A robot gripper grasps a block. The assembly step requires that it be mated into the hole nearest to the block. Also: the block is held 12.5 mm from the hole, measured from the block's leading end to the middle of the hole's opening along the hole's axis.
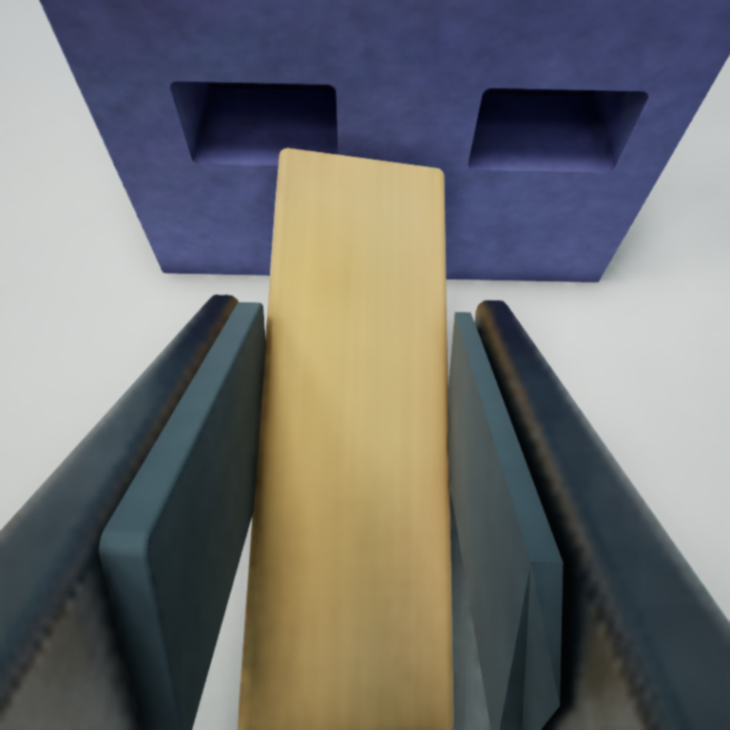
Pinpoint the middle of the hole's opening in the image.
(259, 127)
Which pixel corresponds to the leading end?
(356, 183)
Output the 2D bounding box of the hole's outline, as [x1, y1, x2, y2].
[167, 81, 338, 167]
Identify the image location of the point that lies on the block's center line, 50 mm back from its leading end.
(346, 509)
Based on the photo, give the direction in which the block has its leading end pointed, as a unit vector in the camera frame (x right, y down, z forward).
[0.02, -0.96, 0.28]
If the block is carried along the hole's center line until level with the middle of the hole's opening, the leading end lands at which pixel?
(358, 129)
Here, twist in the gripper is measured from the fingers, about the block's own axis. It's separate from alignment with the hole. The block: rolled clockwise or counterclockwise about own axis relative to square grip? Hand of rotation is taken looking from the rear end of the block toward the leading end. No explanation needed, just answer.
clockwise
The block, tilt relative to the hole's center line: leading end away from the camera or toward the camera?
toward
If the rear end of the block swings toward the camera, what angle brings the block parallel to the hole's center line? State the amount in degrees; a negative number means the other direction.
13
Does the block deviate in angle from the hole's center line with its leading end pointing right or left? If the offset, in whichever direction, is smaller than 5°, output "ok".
ok
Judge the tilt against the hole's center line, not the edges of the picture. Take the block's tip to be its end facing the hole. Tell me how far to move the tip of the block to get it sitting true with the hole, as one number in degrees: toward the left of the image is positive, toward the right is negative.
-2°
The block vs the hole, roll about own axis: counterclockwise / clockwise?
clockwise
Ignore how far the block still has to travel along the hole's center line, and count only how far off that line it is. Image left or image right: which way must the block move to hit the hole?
Image left
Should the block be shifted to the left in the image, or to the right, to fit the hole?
It should be shifted to the left.
